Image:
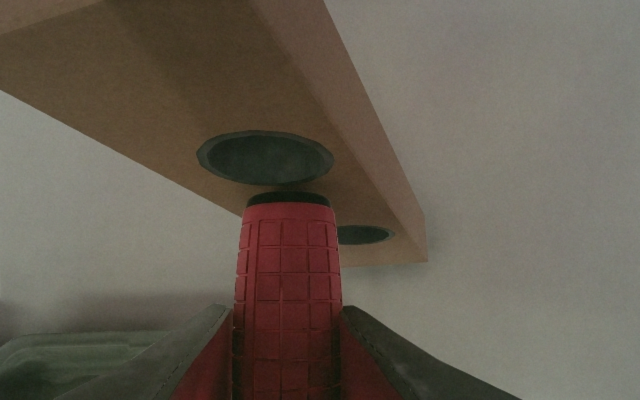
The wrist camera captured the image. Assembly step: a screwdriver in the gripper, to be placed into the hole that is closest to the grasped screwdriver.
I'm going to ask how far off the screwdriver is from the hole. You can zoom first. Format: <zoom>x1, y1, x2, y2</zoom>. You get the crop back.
<zoom>100, 10, 490, 400</zoom>
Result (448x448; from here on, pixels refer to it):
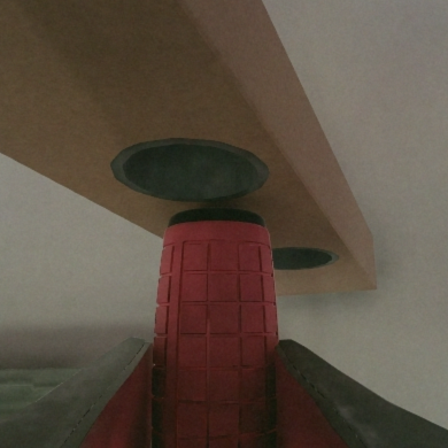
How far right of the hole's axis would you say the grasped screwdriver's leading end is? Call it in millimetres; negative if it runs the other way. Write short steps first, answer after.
Leading end at (217, 212), hole at (191, 174)
Gap along the axis ≈ 2.9 mm
Pushed straight in, it lands at (217, 197)
Its miss has a component of 26.8 px right
Scale that way ≈ 5.66 px/mm
Offset = 26.8 / 5.66 = 4.7 mm
So: +4.7
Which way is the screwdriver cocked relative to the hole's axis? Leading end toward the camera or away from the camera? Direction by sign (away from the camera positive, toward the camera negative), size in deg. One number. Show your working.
If it were straight, the screwdriver would be seen about 70° from end-on
It's seen about 78° from end-on
Its back end leans 78 - 70 = 8° away from the camera, so its leading end points toward the camera
So: -8
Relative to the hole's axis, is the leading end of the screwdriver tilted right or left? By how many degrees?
left, 1°
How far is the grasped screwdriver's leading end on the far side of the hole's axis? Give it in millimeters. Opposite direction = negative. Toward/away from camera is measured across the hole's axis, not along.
+10.1
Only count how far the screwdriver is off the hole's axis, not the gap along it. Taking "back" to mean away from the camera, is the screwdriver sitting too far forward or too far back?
too far back
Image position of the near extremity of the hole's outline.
(190, 143)
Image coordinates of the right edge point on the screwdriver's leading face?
(263, 212)
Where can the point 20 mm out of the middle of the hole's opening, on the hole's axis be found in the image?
(186, 293)
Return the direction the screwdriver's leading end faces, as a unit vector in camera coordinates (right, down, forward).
[-0.01, -0.98, 0.20]
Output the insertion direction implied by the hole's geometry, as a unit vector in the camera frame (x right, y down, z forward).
[0.00, -0.95, 0.32]
